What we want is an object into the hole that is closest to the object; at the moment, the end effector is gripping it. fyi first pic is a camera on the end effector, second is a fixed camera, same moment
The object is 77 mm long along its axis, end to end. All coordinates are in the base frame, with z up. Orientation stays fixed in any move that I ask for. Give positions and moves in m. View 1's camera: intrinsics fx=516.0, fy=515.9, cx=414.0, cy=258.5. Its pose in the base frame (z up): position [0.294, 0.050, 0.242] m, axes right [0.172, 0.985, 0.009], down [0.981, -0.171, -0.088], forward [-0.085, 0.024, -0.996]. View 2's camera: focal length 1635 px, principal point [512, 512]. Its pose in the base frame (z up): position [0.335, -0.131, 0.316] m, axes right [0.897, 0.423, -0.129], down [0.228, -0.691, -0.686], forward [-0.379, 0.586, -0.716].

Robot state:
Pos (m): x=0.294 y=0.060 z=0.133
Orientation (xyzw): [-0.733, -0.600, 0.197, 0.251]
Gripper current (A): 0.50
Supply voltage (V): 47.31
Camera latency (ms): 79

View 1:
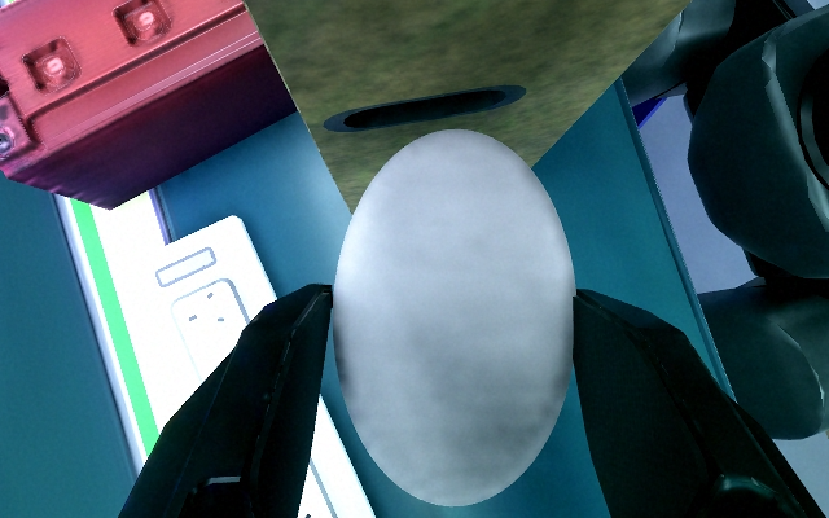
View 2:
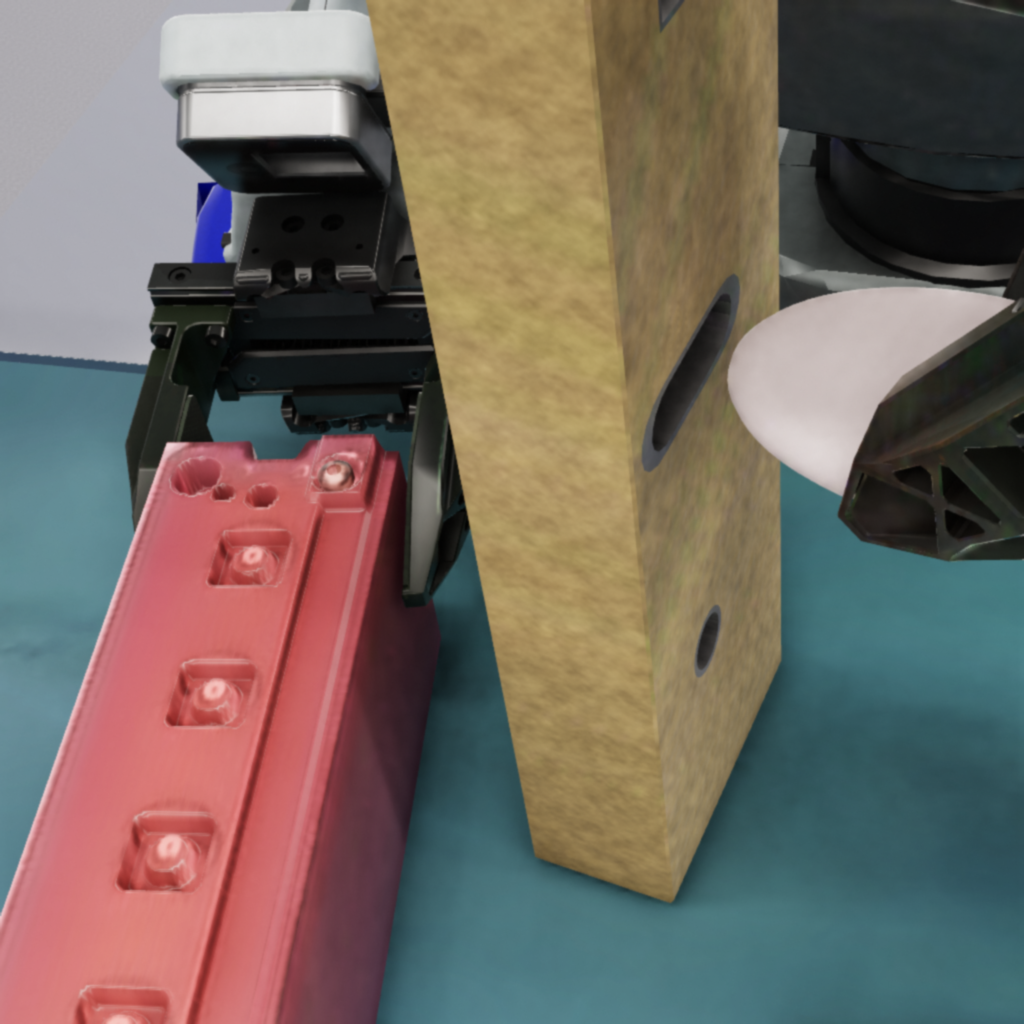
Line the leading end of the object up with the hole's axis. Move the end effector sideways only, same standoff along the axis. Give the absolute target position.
x=0.294 y=0.054 z=0.130
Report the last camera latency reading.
79 ms
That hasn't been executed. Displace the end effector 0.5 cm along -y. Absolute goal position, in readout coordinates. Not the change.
x=0.294 y=0.055 z=0.133
